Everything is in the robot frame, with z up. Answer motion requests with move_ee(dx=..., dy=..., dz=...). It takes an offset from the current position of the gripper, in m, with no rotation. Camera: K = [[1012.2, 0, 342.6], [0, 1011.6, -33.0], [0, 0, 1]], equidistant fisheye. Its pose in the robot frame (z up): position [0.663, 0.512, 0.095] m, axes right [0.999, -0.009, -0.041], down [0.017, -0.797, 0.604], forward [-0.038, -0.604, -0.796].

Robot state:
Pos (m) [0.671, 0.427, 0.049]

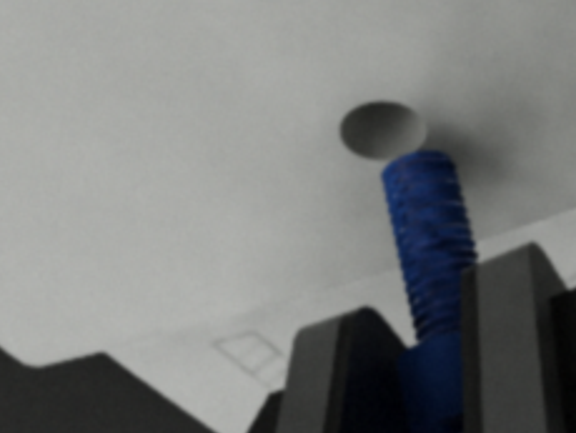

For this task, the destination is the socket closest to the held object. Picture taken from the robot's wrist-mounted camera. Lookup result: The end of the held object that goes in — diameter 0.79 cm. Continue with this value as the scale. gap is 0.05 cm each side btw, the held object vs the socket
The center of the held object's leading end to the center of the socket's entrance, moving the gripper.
move_ee(dx=-0.004, dy=0.002, dz=-0.003)

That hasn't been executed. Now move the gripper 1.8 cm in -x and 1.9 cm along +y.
move_ee(dx=-0.018, dy=0.019, dz=0.000)
